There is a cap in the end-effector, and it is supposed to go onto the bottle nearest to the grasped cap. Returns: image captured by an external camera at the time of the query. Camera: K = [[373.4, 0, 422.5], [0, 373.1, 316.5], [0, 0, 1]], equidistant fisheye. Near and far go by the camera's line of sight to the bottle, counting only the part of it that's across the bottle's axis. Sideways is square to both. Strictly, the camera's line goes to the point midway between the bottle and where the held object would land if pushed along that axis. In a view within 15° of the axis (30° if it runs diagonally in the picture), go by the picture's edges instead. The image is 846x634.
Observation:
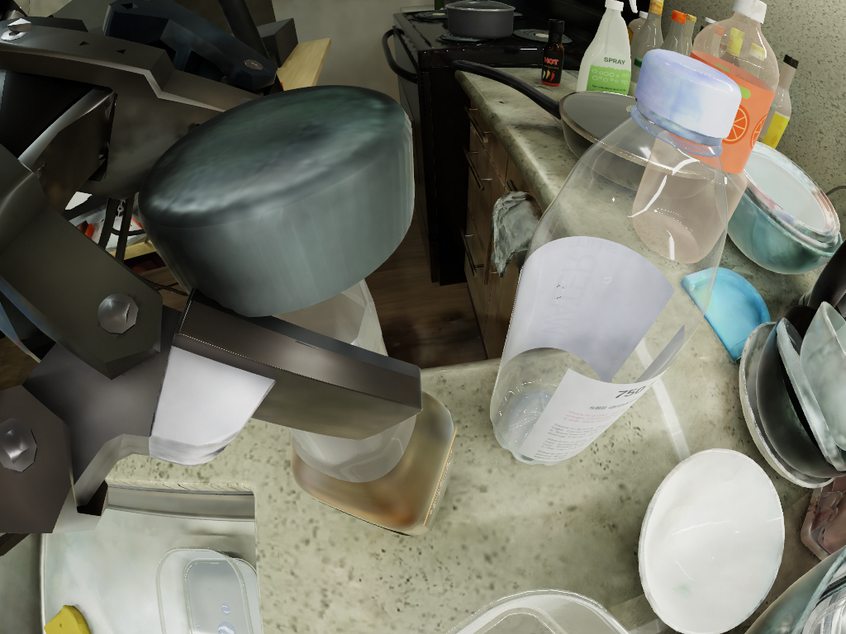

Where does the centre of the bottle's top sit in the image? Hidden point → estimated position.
[292, 313]
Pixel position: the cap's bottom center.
[288, 216]
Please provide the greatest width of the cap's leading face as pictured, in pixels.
248 px
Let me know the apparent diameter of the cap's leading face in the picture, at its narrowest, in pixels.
148 px
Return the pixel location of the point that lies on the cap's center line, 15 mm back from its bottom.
[262, 136]
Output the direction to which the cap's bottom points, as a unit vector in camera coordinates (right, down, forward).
[0.02, 0.58, 0.82]
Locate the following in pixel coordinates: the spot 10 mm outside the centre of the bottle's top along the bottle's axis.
[276, 283]
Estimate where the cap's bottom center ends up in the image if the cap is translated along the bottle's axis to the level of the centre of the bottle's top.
[325, 308]
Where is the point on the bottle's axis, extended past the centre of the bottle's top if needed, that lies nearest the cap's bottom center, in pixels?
[247, 225]
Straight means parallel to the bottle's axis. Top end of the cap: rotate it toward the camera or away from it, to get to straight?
Away
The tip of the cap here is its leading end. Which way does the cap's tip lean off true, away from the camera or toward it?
Away
